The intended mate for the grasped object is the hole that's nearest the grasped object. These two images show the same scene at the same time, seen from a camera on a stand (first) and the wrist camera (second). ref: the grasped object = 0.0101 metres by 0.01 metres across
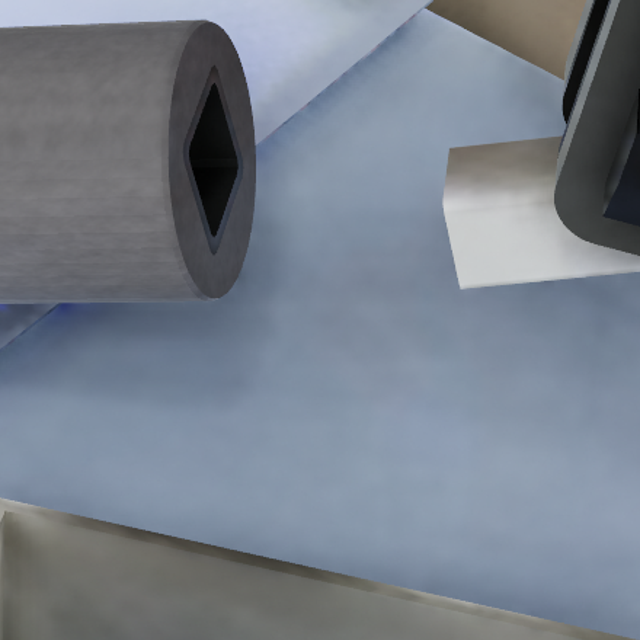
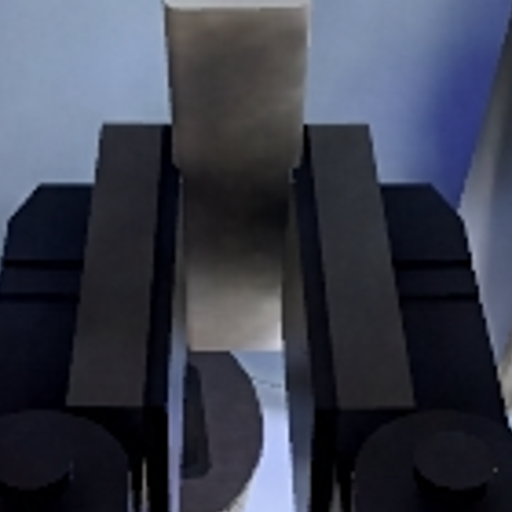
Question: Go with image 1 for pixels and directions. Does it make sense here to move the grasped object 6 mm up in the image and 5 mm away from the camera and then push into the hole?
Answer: Not yet. Swing the grasped object's tail end 5° down in the image and 5° towards the camera, pivoting on its leading end. Turn it 6° counterclockwise, as seen from its tail end. Then make that move, and slide it straight in.

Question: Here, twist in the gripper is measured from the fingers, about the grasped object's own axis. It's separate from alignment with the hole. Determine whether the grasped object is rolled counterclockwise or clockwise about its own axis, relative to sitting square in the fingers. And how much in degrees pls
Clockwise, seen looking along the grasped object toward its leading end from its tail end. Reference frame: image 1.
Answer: counterclockwise, 1°

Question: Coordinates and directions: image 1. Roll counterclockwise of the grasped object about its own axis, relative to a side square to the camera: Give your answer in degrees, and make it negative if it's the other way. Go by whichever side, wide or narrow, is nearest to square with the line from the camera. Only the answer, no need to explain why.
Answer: +34
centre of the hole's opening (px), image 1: [214, 160]
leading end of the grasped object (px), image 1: [455, 217]
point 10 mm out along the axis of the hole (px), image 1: [312, 157]
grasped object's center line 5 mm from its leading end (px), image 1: [508, 212]
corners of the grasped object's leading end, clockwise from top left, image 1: [449, 143], [468, 231], [461, 293], [442, 204]
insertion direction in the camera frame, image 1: [-0.96, 0.03, 0.27]
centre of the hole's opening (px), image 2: [143, 422]
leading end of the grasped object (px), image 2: [236, 304]
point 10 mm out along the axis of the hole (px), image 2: [149, 385]
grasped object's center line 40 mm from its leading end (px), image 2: [236, 68]
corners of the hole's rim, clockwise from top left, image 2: [88, 379], [187, 373], [199, 466], [96, 474]
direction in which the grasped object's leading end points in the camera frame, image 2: [0.01, 0.43, 0.90]
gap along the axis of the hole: 25 mm
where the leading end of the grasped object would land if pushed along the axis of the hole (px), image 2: [210, 407]
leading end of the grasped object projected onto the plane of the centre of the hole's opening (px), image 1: [198, 222]

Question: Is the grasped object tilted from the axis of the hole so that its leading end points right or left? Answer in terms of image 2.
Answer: right

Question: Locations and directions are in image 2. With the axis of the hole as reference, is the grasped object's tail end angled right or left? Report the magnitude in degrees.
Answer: left, 6°
